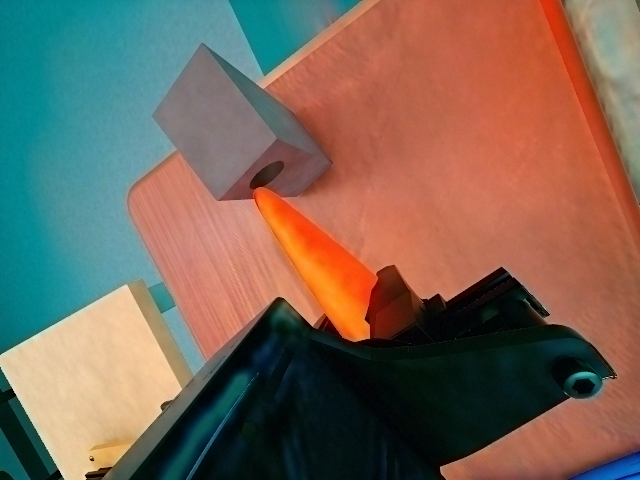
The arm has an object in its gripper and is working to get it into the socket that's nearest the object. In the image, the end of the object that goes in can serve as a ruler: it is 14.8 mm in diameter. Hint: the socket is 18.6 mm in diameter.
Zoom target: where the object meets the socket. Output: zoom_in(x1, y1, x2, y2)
zoom_in(180, 120, 350, 290)
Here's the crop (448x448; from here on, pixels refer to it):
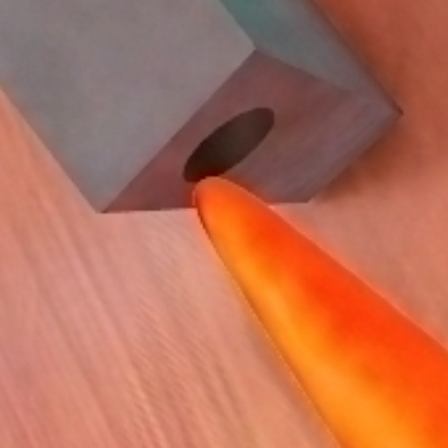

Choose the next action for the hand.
Swing the object's back end 4° to the left, pivoting on its leading end. Shift the object 7.5 mm to the right. Then slide it straight in.
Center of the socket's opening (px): (230, 146)
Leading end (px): (200, 182)
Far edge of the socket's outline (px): (240, 162)
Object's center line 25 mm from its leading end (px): (301, 295)
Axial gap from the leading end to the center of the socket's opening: 2.1 mm
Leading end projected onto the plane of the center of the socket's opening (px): (192, 172)
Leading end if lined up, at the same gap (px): (237, 156)
